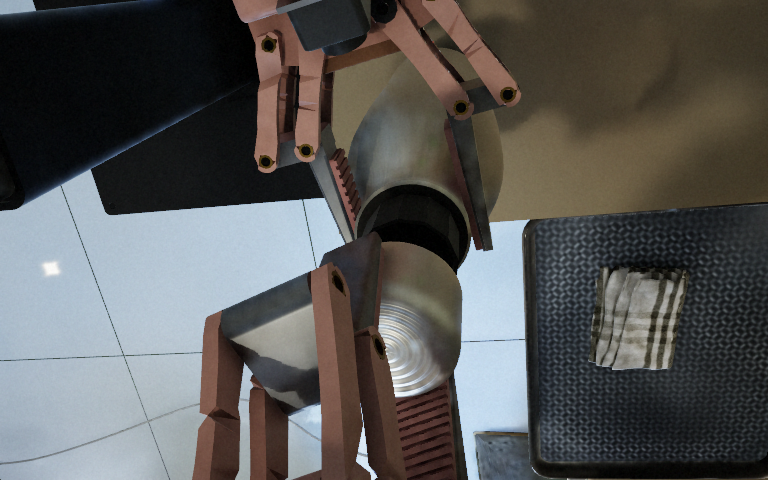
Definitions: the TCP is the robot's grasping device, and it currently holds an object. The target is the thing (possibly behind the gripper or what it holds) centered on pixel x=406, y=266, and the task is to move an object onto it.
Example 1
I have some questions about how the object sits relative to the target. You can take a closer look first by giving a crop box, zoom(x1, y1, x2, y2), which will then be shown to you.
zoom(270, 160, 510, 400)
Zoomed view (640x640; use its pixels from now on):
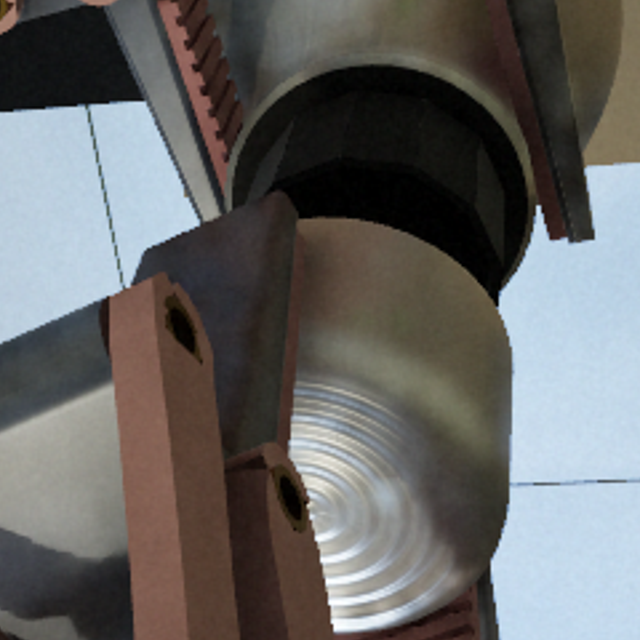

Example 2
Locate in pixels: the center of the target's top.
(363, 284)

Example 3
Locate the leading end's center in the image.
(347, 355)

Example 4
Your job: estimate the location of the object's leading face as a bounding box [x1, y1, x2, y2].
[186, 215, 513, 480]

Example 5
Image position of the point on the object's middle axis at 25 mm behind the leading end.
(313, 480)

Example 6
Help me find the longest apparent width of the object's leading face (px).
332 px

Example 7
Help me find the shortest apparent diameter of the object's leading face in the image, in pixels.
258 px

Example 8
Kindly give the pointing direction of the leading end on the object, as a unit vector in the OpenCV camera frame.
[0.19, -0.53, 0.82]

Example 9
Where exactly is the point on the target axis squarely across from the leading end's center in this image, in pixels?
(352, 344)

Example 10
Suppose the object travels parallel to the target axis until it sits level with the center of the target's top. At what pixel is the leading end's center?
(358, 294)

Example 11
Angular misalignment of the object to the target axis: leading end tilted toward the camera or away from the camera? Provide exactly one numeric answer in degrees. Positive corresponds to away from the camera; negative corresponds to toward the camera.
-9

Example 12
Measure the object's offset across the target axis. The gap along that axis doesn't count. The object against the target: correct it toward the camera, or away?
toward the camera
